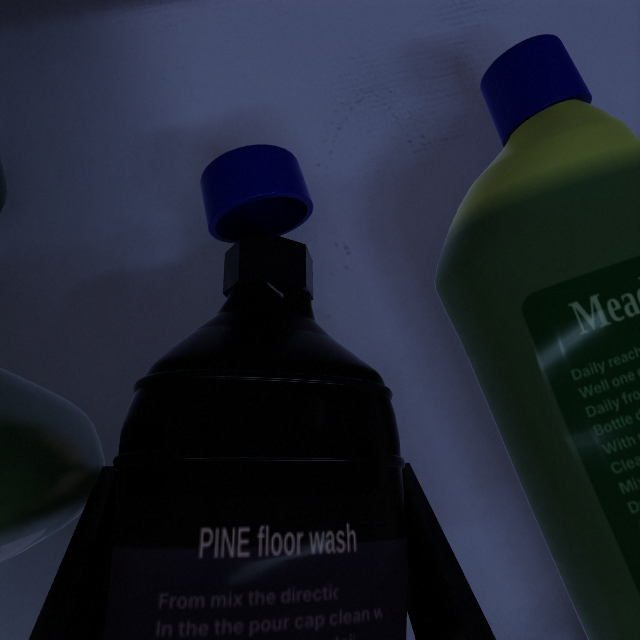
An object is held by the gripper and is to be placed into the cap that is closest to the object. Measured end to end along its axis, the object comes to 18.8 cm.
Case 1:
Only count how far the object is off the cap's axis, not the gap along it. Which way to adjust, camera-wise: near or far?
Near.
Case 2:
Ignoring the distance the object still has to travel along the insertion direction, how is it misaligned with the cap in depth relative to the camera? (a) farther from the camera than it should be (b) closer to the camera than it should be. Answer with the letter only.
a
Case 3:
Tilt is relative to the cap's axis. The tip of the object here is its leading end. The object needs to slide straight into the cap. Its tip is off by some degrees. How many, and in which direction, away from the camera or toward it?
8.6 degrees, away from the camera.
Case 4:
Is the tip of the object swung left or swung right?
It's swung right.
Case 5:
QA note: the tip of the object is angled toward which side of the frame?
Right
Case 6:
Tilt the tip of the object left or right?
Left
